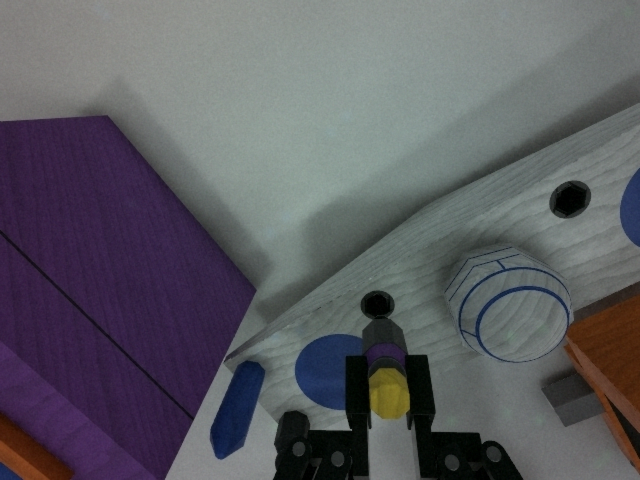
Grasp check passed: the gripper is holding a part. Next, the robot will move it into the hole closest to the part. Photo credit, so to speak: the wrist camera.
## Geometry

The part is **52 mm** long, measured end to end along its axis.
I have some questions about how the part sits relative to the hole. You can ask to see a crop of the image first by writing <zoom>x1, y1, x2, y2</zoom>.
<zoom>320, 280, 440, 400</zoom>
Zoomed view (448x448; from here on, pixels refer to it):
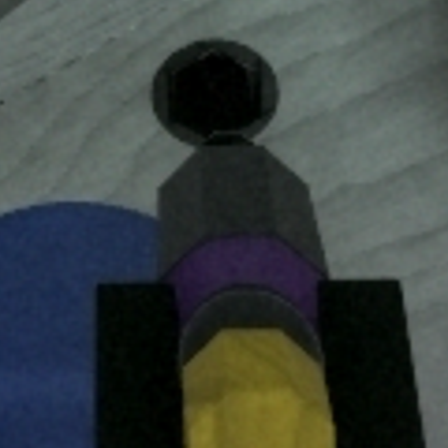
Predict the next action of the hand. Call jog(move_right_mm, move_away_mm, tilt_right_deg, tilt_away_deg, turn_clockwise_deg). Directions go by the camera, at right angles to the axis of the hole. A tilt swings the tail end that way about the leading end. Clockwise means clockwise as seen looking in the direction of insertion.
jog(-0.4, -2.2, 1, 10, 0)
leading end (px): (227, 156)
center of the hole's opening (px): (214, 94)
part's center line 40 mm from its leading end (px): (250, 364)
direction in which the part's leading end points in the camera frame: [0.12, -0.18, 0.98]
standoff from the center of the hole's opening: 8.9 mm
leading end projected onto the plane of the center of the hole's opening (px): (221, 111)
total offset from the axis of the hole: 2.3 mm
